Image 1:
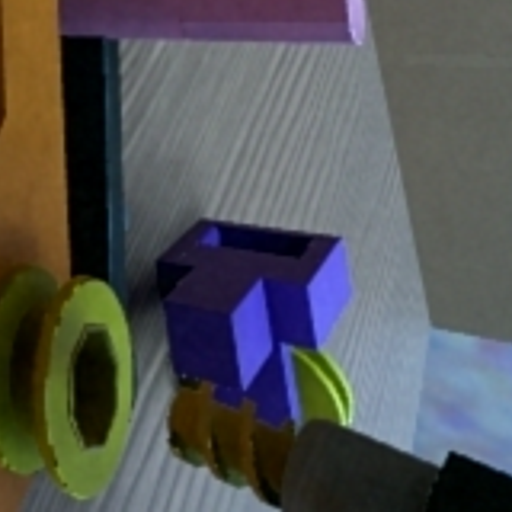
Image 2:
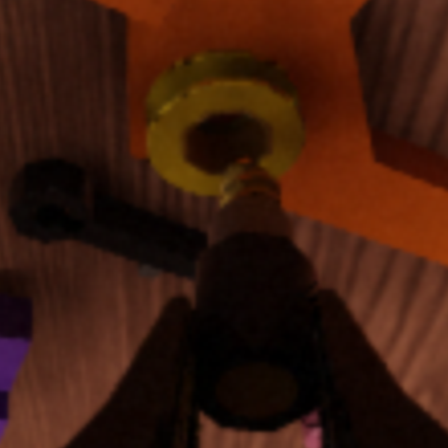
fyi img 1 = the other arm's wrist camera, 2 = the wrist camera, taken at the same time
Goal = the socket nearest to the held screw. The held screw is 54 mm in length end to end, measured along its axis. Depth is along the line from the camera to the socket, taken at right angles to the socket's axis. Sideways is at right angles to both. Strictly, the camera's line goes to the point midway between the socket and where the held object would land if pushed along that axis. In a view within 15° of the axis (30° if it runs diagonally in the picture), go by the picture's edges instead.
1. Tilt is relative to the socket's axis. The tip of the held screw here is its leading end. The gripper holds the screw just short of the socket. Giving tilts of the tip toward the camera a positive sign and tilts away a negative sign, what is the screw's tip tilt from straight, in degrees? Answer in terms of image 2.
-9°
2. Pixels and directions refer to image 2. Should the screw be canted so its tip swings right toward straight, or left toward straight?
Left
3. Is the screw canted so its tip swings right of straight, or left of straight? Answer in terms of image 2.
Right
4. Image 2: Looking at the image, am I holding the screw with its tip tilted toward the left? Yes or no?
No
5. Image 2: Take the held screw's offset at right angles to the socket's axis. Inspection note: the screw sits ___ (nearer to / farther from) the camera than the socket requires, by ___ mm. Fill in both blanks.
Nearer to, 2.3 mm
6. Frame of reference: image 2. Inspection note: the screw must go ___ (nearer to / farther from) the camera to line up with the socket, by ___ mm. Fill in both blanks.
Farther from, 2.3 mm
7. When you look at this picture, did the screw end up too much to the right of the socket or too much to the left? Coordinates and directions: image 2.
right
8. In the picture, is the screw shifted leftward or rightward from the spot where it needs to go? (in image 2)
It's shifted rightward.
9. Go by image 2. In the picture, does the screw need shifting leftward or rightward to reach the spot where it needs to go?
It needs shifting leftward.
